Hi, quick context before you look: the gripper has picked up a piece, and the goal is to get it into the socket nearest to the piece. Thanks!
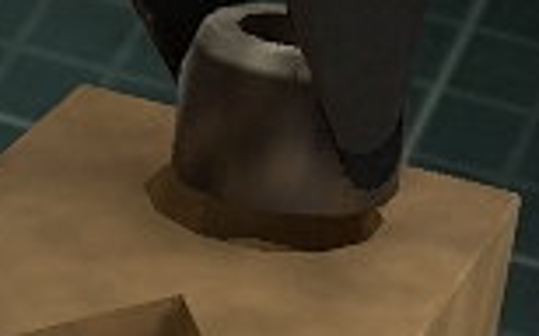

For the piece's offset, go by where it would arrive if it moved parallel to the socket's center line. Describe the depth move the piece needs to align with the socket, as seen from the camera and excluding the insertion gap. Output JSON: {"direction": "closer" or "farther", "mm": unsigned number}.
{"direction": "farther", "mm": 3}
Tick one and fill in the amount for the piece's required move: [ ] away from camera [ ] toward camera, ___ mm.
Away from camera, 3 mm
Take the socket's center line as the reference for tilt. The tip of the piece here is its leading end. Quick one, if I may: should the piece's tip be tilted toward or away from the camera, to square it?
Away
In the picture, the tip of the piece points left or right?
right
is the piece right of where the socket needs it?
yes
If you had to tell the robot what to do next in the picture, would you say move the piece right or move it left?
I'd say move it left.
